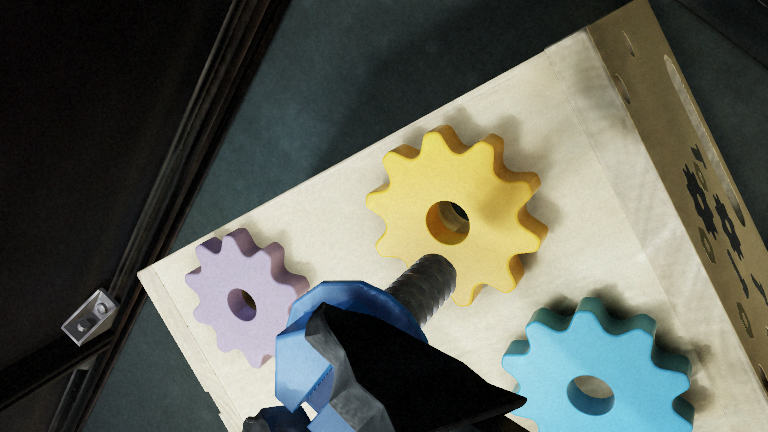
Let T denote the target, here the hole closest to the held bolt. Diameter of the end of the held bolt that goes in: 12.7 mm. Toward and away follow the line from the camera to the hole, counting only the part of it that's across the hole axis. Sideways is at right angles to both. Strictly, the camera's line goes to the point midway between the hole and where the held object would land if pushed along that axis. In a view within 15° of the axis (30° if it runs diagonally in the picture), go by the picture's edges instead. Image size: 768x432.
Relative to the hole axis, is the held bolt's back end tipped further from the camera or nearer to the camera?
Nearer
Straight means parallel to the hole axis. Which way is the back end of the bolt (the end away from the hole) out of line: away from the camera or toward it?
Toward it
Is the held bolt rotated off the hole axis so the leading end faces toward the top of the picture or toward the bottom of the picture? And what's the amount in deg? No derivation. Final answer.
Down, 1 degree
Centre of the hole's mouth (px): [447, 223]
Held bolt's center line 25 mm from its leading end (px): [399, 309]
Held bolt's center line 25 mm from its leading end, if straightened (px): [397, 314]
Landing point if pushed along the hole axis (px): [461, 246]
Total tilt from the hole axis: 3 degrees
